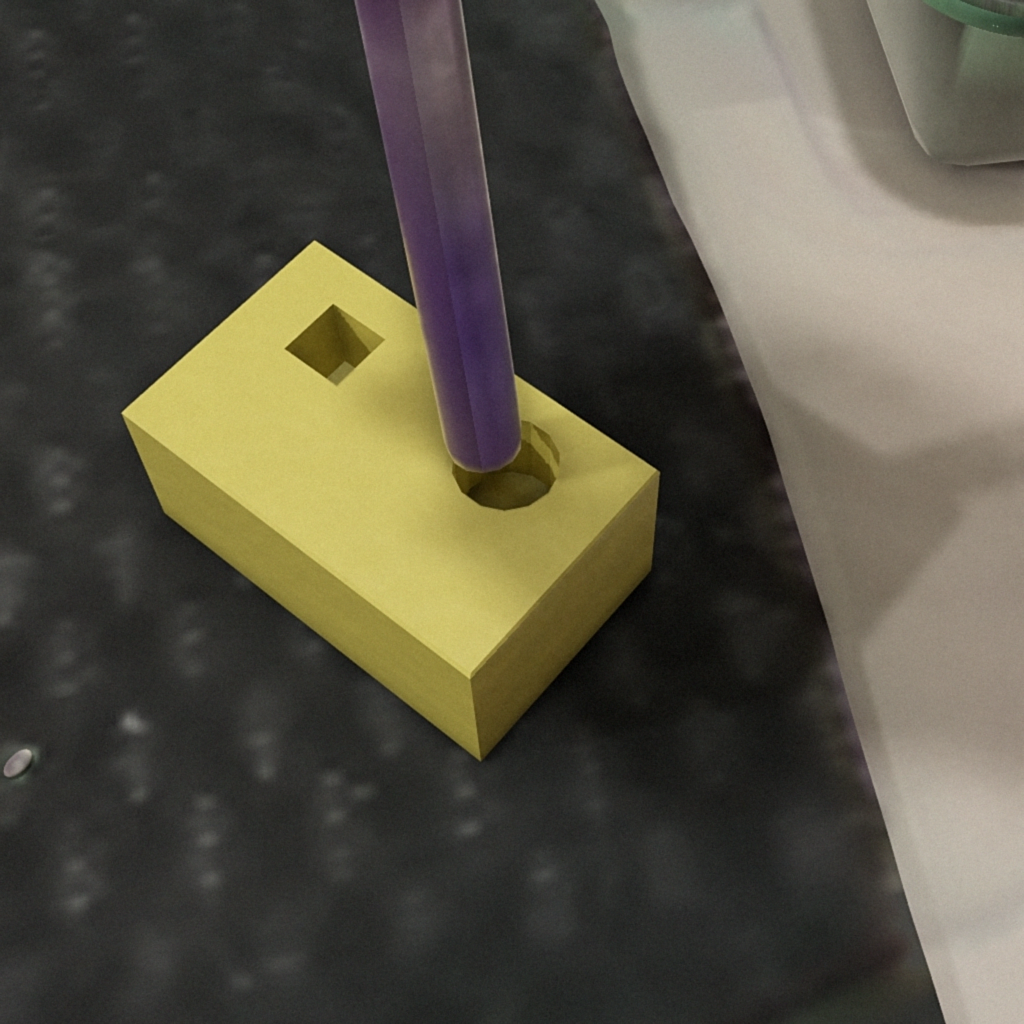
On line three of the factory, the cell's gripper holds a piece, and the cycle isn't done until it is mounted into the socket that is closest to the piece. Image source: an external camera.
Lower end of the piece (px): [485, 451]
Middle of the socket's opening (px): [505, 463]
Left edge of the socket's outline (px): [451, 467]
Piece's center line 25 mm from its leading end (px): [466, 334]
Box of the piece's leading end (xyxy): [451, 424, 519, 478]
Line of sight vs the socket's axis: 31.9°
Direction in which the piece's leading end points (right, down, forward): [0.09, 0.60, 0.79]
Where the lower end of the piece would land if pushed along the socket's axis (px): [486, 465]
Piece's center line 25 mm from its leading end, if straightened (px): [477, 351]

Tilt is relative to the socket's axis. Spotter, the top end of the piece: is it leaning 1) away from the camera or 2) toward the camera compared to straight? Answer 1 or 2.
1

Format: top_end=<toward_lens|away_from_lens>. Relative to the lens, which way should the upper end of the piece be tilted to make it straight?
top_end=toward_lens

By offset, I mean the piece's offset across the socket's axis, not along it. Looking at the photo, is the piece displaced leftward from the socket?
Yes

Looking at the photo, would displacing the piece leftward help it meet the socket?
No
